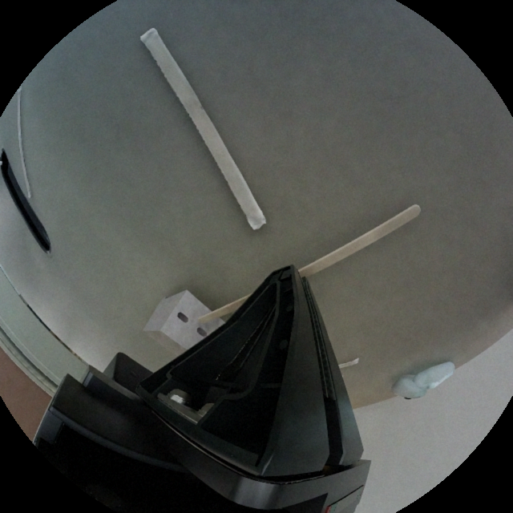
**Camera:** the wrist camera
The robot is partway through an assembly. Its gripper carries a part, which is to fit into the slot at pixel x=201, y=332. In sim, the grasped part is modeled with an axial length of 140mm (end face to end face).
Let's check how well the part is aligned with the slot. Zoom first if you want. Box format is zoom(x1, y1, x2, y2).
zoom(150, 270, 250, 370)
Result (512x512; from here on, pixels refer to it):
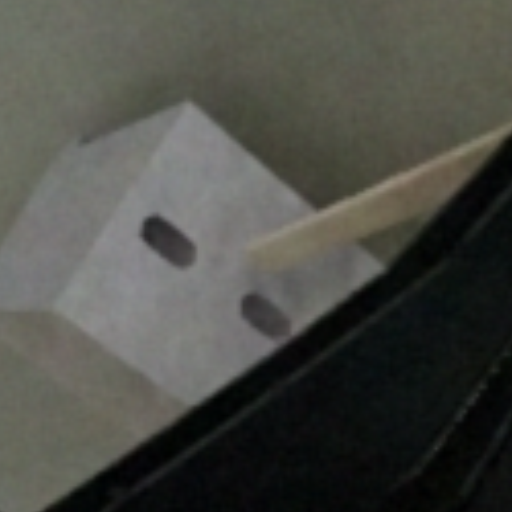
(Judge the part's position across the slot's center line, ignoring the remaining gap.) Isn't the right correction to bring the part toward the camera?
No
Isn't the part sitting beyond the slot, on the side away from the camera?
No
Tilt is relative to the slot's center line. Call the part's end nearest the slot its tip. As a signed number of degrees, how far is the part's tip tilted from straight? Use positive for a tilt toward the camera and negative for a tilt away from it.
+9°
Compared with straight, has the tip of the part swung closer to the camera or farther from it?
closer
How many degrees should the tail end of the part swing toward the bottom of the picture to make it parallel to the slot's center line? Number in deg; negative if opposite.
10
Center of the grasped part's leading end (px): (252, 261)
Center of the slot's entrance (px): (266, 317)
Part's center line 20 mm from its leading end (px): (350, 219)
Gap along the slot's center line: 4.2 mm
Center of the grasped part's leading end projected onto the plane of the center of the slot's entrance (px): (237, 263)
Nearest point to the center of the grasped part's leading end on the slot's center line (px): (281, 316)
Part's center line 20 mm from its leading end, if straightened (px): (336, 250)
